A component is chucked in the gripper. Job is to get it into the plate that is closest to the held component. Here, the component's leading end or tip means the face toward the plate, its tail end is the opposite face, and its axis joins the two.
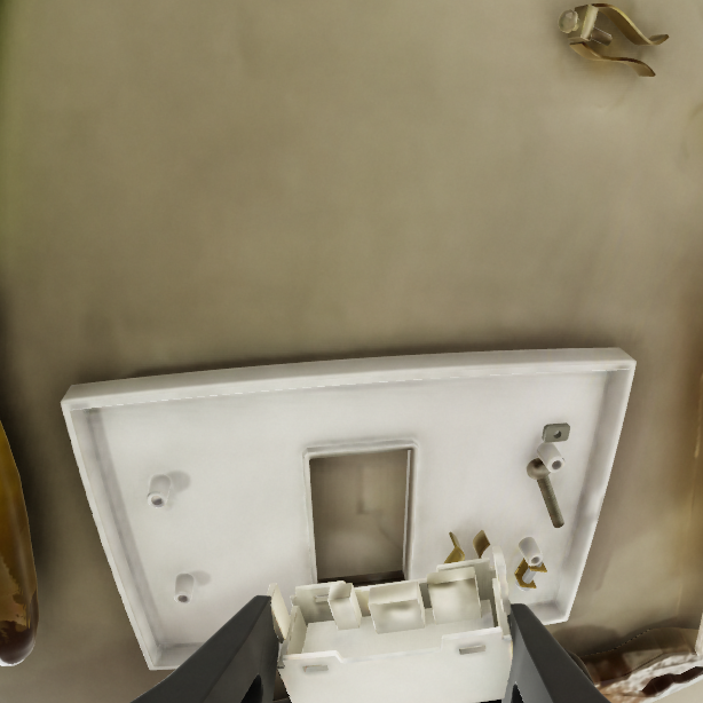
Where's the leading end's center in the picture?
(398, 609)
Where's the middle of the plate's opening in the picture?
(364, 540)
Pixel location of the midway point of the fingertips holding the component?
(389, 624)
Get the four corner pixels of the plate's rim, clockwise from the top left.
(67, 410), (629, 369), (565, 618), (154, 666)
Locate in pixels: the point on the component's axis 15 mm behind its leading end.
(395, 659)
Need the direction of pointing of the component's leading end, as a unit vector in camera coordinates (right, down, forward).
[0.06, -0.42, 0.91]
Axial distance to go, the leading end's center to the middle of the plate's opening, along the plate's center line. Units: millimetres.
23.2 mm
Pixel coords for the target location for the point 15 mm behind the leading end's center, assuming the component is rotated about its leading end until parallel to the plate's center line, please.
(413, 666)
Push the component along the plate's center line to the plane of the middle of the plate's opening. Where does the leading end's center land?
(379, 537)
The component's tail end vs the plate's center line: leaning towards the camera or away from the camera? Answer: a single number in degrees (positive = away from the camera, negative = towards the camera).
-10.7
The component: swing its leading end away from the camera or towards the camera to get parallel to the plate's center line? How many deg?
Towards, 10.7°
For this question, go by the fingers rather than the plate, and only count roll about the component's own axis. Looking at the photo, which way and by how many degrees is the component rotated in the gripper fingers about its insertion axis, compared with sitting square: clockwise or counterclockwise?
counterclockwise, 12.4°
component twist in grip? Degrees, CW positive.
-12.4°
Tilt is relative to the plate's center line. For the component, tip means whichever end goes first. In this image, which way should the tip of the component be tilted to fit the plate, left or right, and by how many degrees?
Left, 11.0 degrees
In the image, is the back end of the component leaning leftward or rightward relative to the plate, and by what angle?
Leftward, 11.0°
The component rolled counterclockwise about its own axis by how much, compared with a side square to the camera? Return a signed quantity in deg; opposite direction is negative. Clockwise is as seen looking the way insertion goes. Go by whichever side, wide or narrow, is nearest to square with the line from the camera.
+13.6
